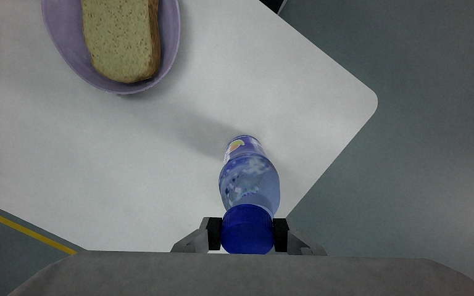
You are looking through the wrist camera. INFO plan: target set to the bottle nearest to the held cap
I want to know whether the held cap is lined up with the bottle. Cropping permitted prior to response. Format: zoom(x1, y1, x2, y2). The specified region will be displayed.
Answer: zoom(190, 140, 300, 250)
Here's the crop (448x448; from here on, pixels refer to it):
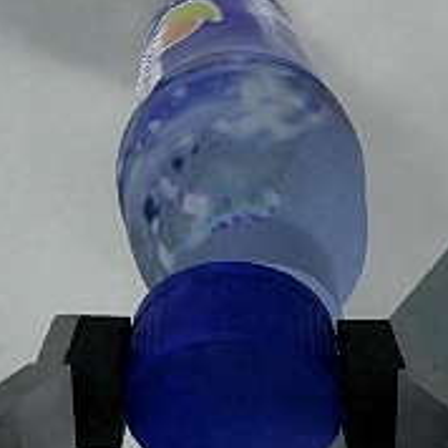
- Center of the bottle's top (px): (262, 335)
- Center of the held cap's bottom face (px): (232, 337)
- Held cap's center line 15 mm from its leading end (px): (233, 403)
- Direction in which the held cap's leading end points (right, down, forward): [0.04, -0.44, 0.90]
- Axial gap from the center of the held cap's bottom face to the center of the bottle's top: 4 mm
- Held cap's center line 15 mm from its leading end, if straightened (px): (237, 392)
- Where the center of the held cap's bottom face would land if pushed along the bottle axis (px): (231, 323)
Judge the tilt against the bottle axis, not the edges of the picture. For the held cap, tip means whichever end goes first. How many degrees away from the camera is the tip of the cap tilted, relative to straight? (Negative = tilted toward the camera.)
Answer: -10°
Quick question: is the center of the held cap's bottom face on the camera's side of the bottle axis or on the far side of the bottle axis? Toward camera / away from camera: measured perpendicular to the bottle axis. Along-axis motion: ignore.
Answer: Camera's side
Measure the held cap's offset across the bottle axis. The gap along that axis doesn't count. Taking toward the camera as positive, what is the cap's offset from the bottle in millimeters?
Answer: 3 mm
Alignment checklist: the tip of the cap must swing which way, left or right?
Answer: left
